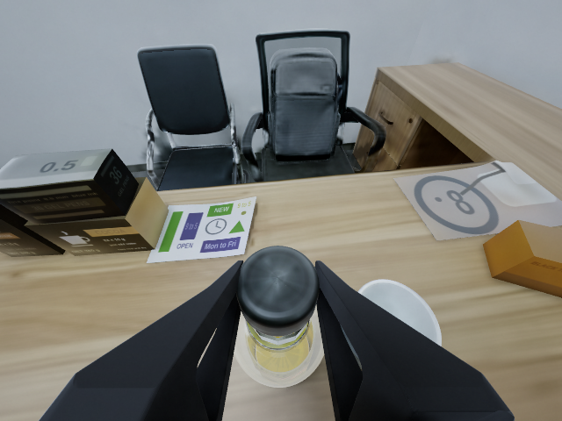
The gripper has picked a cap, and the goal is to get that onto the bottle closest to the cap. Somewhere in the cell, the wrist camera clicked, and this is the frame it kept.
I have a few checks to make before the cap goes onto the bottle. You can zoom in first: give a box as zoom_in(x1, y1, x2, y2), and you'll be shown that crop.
zoom_in(200, 240, 360, 400)
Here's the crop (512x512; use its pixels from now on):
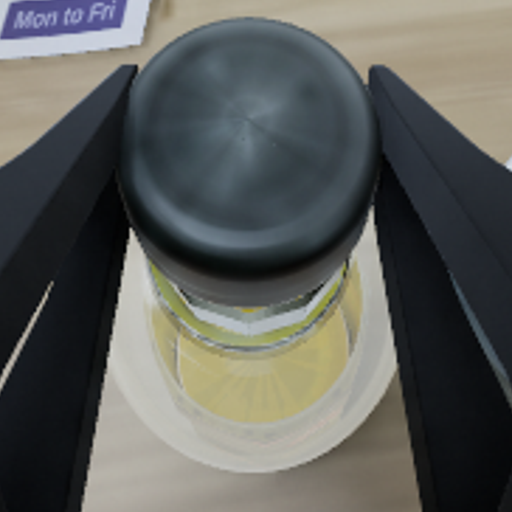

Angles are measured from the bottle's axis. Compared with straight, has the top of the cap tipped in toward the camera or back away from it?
It has tipped 5.2 degrees back away from the camera.

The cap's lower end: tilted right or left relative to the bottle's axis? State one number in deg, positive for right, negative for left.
-1.5

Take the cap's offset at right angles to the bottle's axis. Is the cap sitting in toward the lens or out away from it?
out

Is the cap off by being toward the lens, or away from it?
Away from the lens, 3.8 mm.

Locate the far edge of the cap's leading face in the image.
x=239, y=62

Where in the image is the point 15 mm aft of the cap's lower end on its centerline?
x=248, y=128

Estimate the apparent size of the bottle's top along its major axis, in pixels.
223 px

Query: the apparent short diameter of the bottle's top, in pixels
208 px

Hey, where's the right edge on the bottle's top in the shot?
x=354, y=188

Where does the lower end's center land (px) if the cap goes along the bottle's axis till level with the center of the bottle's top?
x=249, y=176

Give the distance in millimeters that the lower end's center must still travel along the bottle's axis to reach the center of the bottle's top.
3.6 mm

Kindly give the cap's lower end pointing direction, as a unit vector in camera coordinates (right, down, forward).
[0.00, 0.71, 0.71]

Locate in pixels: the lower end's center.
x=248, y=169
